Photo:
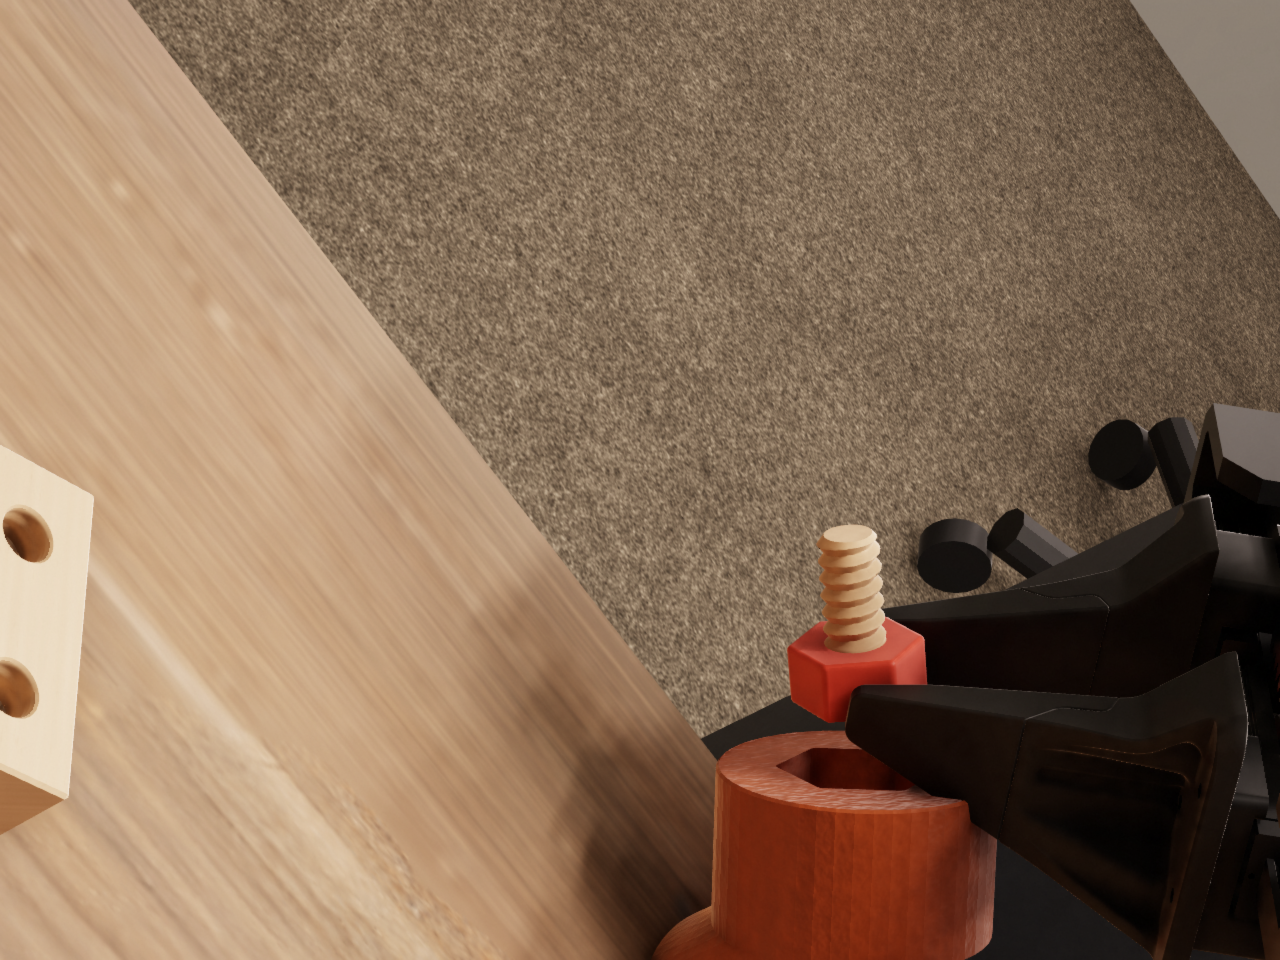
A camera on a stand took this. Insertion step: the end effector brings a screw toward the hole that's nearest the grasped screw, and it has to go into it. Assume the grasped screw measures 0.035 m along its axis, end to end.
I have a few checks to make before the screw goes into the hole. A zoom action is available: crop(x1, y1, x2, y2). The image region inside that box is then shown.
crop(550, 490, 1010, 950)
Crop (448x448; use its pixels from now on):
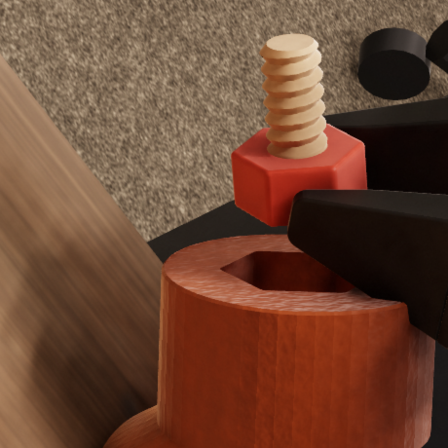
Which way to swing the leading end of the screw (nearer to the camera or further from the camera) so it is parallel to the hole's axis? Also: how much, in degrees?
9° nearer
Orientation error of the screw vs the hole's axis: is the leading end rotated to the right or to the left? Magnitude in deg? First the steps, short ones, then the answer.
Leading end at [301, 201]
30 mm back along its center line: [291, 65]
If it were straight, that would be at [307, 58]
The difference has a component of 15.4 px to the left
At about 4.96 px/mm, that's 15.4 / 4.96 = 3.1 mm
Its back end leans asin(3.1 / 30) = 6° that way, so its leading end points to the right
Answer: 6° right
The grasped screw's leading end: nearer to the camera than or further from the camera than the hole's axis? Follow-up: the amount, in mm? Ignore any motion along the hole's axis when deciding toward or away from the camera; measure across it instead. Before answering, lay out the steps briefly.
Leading end at [301, 201], hole at [299, 271]
Gap along the axis ≈ 14.8 mm
Pushed straight in, it lands at [298, 271]
Its miss has a component of 0.3 px further from the camera
Scale that way ≈ 1.37 px/mm
Offset = 0.3 / 1.37 = 0.2 mm
Answer: 0.2 mm further
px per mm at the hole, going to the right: 4.9
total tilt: 11°
